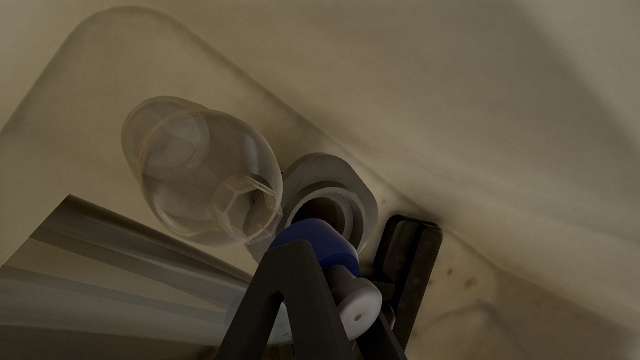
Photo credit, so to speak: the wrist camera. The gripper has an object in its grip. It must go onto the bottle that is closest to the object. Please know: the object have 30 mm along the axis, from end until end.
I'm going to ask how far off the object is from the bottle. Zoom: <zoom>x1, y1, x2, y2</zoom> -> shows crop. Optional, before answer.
<zoom>150, 110, 360, 320</zoom>
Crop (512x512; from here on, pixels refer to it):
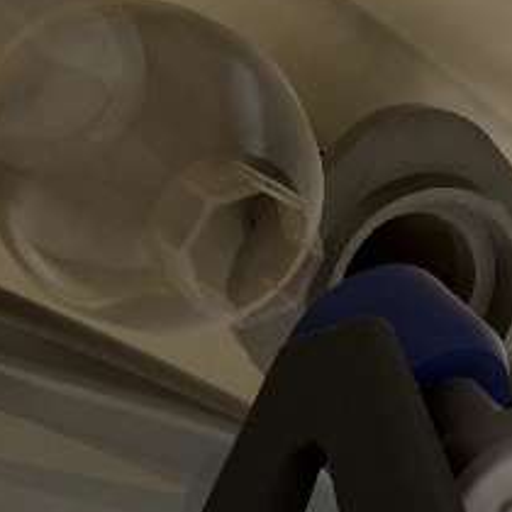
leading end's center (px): (366, 352)
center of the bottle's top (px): (254, 255)
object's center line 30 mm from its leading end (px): (506, 505)
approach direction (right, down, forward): [-0.45, -0.22, 0.86]
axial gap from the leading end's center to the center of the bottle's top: 17 mm
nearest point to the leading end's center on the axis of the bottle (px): (300, 295)
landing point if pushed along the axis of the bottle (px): (315, 308)

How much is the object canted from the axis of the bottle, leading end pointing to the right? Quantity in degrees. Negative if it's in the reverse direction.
-7

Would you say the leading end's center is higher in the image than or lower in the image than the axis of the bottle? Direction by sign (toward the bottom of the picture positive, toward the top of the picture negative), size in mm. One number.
9

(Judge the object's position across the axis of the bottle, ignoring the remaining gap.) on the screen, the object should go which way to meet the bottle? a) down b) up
b

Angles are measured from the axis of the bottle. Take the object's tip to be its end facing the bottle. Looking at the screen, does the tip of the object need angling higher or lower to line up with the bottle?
Lower
